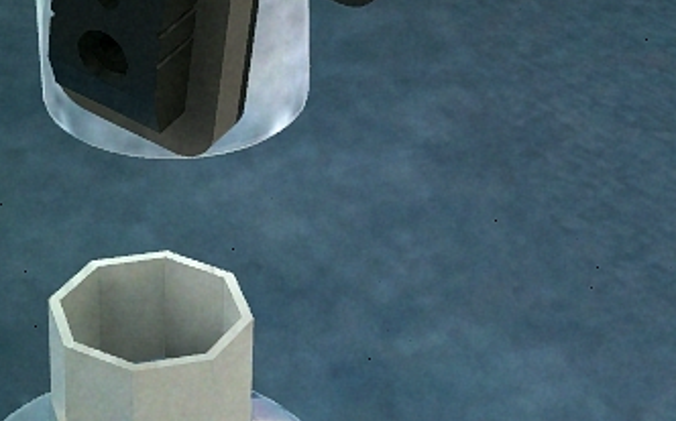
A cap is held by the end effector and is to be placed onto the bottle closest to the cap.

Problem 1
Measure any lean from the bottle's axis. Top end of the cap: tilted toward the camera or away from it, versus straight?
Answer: Away
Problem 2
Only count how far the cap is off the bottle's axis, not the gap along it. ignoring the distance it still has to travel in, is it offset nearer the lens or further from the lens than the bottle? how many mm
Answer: nearer the lens, 1.6 mm
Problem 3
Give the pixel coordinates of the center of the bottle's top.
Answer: (151, 307)
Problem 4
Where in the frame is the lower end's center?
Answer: (177, 99)
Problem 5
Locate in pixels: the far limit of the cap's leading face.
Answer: (177, 40)
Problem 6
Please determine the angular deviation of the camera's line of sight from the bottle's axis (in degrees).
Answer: 53 degrees
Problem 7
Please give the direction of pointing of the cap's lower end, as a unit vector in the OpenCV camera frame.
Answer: [-0.04, 0.85, 0.52]
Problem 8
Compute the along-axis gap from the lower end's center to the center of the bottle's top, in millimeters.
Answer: 34.0 mm
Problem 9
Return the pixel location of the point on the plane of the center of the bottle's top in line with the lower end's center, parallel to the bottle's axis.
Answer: (174, 314)
